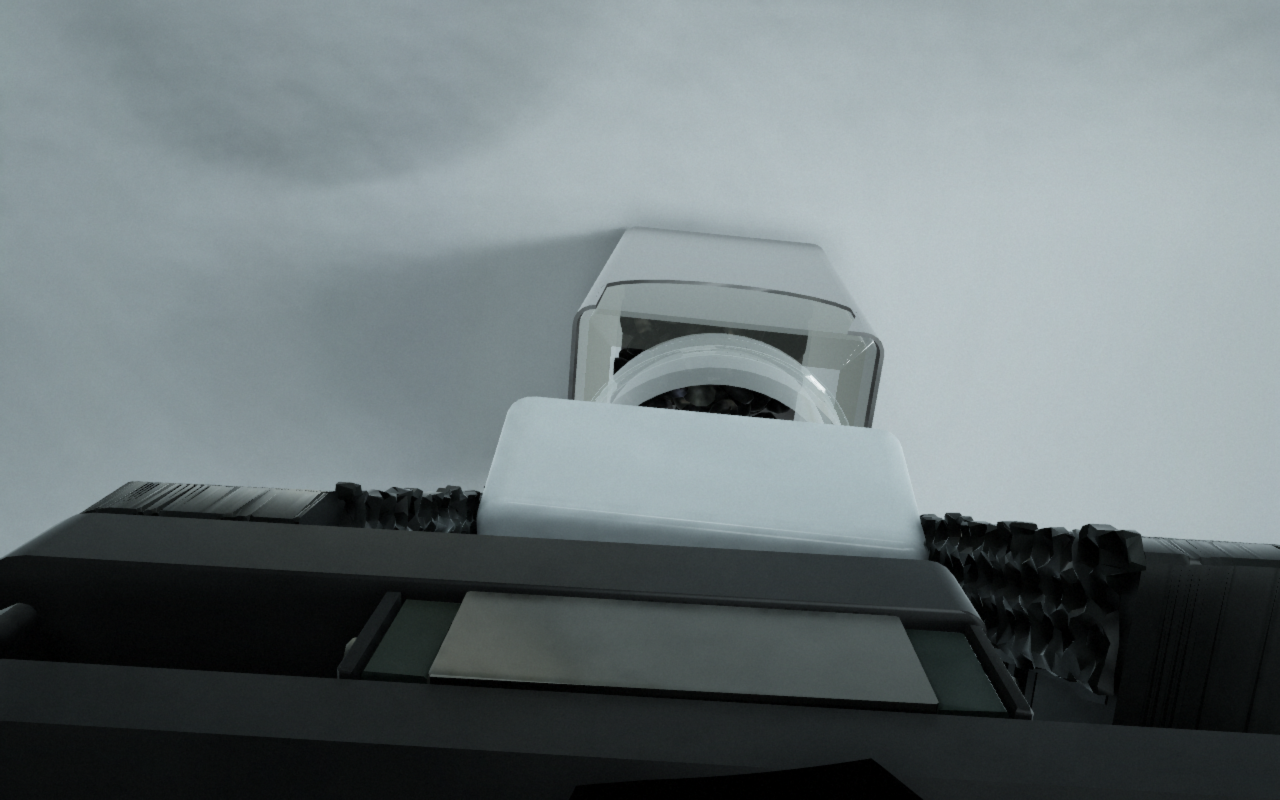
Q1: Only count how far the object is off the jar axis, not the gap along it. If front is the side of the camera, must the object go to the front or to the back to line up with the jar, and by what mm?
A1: To the front, 3.1 mm.
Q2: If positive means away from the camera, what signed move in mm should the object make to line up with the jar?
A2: -3.1 mm
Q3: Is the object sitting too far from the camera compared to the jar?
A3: Yes
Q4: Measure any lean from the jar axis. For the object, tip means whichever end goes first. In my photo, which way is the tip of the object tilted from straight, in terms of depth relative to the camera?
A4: Toward the camera
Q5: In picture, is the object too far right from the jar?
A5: No
